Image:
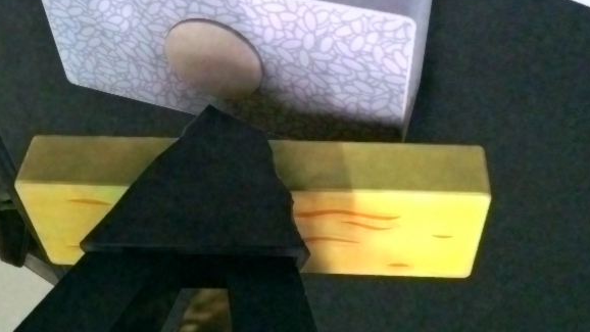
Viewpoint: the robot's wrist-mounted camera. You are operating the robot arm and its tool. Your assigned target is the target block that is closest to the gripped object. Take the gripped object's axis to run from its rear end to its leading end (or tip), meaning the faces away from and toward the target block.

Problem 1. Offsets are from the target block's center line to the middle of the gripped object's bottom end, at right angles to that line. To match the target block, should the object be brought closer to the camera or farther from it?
Closer
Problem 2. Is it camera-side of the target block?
No.
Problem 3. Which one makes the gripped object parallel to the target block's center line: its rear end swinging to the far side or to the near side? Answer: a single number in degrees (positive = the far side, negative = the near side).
6
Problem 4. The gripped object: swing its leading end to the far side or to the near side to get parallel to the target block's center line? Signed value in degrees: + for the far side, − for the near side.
-6
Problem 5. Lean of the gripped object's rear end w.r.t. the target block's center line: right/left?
right
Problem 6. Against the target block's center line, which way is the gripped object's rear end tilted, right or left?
right
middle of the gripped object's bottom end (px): (257,180)
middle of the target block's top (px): (212,63)
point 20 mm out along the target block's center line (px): (165,148)
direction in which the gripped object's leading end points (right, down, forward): [0.06, -0.69, 0.73]
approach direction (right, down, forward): [0.33, -0.66, 0.68]
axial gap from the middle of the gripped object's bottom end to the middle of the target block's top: 11.9 mm
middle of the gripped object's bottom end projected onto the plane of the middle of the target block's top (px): (278,130)
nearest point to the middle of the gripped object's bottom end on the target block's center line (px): (185,111)
